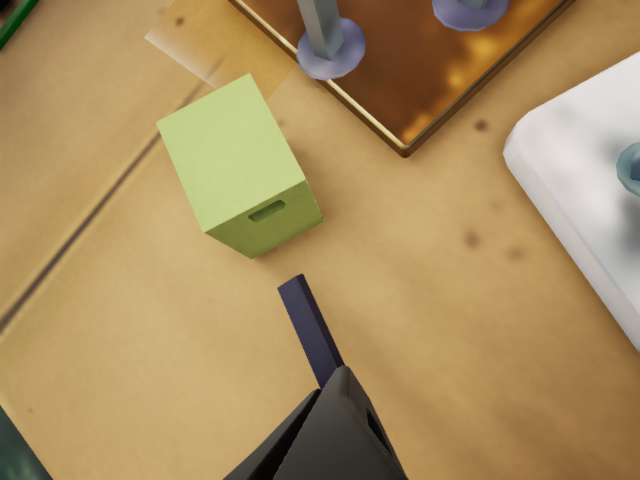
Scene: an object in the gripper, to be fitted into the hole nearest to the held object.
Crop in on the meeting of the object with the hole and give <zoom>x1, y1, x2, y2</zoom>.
<zoom>160, 120, 430, 390</zoom>
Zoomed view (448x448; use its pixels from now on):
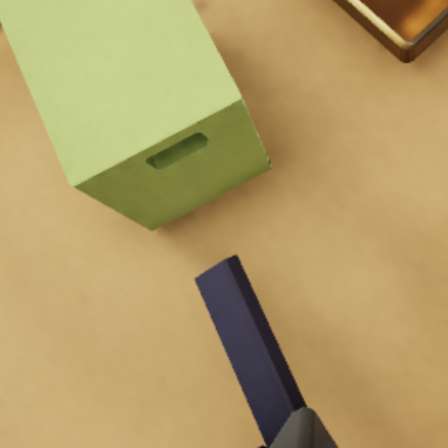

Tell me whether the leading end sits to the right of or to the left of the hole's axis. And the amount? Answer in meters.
Left, 0.0035 m

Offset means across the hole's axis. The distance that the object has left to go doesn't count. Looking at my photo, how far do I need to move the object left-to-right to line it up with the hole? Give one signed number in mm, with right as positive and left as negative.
+3.5 mm

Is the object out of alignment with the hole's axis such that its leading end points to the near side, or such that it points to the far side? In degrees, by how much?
Far side, 1°

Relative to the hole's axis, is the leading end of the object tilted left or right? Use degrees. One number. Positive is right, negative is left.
1

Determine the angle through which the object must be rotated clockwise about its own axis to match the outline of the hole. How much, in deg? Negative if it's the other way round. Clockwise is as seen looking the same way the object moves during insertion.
29

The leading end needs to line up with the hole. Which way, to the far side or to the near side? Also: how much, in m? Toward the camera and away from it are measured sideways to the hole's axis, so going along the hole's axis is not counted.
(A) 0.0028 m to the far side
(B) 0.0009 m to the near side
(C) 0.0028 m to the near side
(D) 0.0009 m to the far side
A

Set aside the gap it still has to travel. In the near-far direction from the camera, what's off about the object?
It's too near the camera.
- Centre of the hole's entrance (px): (178, 151)
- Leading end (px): (214, 265)
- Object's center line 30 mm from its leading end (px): (280, 410)
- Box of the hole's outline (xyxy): [145, 132, 210, 169]
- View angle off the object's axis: 78°
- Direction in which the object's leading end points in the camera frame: [-0.43, -0.86, 0.28]

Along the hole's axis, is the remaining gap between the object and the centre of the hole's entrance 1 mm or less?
No
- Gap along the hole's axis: 0.0262 m
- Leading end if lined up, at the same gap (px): (231, 260)
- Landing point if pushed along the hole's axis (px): (161, 153)
